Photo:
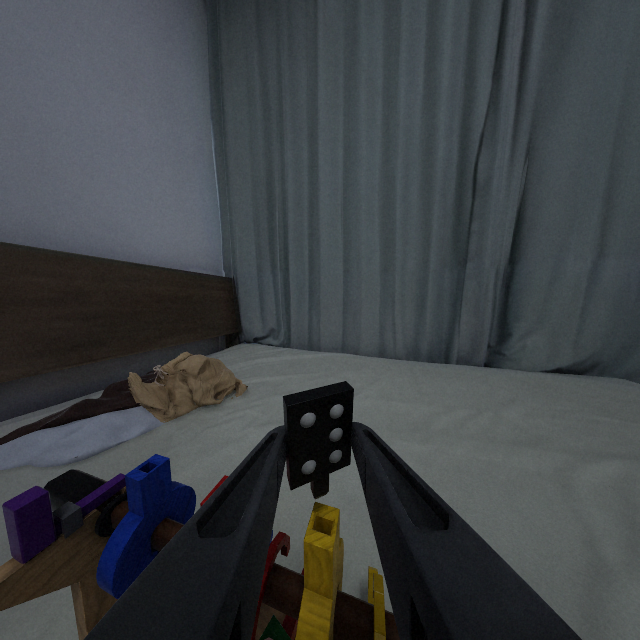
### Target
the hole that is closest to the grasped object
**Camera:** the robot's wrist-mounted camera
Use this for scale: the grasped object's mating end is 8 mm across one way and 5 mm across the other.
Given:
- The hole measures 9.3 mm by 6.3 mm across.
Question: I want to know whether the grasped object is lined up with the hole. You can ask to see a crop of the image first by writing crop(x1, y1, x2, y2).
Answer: crop(280, 420, 410, 550)
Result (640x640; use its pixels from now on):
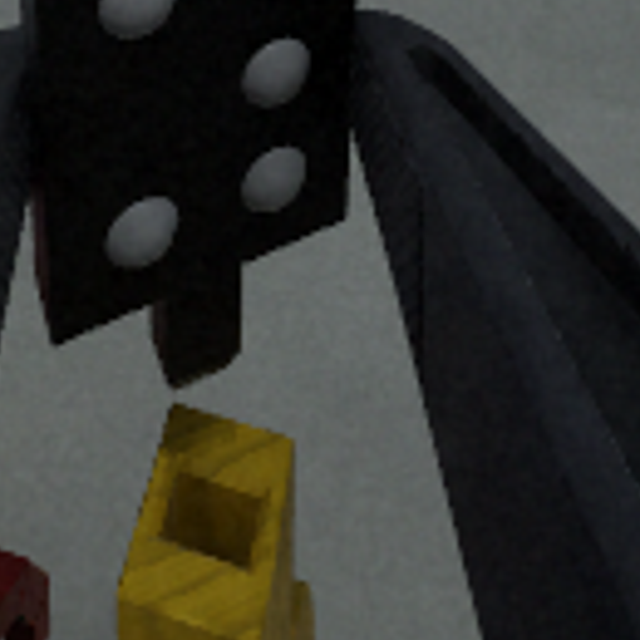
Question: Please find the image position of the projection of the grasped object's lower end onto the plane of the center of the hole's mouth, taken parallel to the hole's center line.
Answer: (196, 504)
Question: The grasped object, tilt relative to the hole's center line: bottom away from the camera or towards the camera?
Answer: away
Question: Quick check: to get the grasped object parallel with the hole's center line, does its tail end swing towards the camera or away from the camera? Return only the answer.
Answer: away
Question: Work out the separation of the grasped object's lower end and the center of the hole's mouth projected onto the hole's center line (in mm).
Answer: 15.8 mm
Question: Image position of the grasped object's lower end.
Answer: (195, 364)
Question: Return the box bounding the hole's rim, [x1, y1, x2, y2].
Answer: [152, 456, 266, 567]
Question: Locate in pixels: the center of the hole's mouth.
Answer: (211, 509)
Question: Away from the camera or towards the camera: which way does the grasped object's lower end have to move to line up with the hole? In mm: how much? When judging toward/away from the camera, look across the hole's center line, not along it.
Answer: towards, 0.4 mm
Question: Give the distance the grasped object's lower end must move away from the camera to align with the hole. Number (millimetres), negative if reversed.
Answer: -0.4
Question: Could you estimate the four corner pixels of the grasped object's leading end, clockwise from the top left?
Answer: (156, 358), (219, 329), (235, 370), (170, 401)
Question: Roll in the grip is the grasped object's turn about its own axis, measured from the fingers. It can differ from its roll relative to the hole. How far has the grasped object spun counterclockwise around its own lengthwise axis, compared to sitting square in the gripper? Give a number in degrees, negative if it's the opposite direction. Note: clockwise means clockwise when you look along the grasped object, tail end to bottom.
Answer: 21
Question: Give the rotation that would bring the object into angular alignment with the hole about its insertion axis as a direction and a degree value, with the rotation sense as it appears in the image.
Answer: clockwise 38 deg
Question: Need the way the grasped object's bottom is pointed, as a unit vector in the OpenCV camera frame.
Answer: [0.00, 0.97, 0.23]
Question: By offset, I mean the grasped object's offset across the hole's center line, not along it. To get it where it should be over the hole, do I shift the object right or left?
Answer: right
